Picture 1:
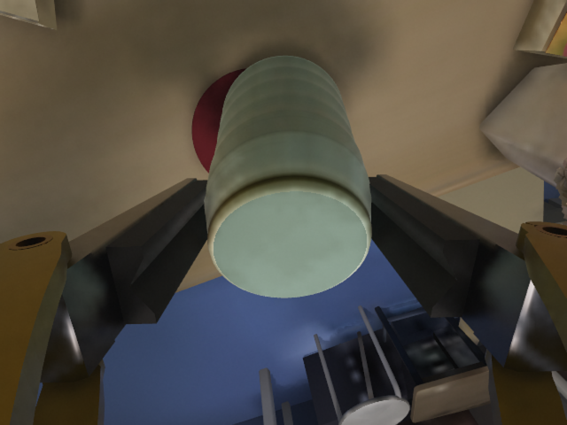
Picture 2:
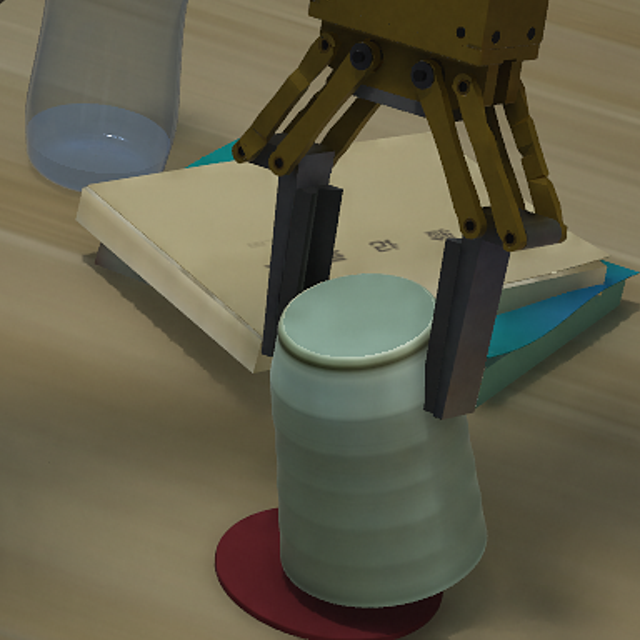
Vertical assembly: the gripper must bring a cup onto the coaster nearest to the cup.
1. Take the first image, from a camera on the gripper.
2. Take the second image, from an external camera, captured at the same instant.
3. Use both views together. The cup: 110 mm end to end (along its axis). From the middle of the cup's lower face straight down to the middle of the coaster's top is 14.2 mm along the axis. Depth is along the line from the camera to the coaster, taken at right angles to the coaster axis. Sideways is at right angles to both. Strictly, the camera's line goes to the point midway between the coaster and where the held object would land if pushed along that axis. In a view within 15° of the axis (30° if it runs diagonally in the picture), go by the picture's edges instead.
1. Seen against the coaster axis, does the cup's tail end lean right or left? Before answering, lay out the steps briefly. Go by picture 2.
Leading end at (383, 546)
50 mm back along its center line: (374, 443)
If it were straight, that would be at (402, 440)
The difference has a component of 26.8 px left
At about 2.57 px/mm, that's 26.8 / 2.57 = 10.4 mm
Its tail end leans asin(10.4 / 50) = 12° that way, so its leading end points right
Answer: left

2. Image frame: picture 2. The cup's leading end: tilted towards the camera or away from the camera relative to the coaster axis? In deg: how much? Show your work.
If it were straight, the cup would be seen about 57° from end-on
It's seen about 53° from end-on
Its tail end leans 57 - 53 = 4° towards the camera, so its leading end points away from the camera
Answer: away, 4°

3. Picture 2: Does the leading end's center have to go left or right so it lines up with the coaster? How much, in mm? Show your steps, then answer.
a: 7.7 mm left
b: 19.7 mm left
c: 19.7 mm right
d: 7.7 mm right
Leading end at (383, 546), coaster at (329, 570)
Gap along the axis ≈ 14.2 mm
Pushed straight on, it lands at (378, 576)
Its miss has a component of 49.6 px right
Scale that way ≈ 2.52 px/mm
Offset = 49.6 / 2.52 = 19.7 mm
Answer: b
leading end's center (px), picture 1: (283, 125)
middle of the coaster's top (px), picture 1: (259, 139)
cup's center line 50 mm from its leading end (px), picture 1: (286, 165)
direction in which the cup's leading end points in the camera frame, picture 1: [-0.04, -0.66, 0.75]
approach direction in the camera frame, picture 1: [-0.17, -0.51, 0.85]
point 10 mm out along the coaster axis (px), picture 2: (332, 549)
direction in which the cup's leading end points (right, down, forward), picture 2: [0.09, 0.84, 0.54]
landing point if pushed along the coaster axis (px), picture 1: (279, 120)

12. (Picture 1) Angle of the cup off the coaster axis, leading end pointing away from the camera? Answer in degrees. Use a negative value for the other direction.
-6

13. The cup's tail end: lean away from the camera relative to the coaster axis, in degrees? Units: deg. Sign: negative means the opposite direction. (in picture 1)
6
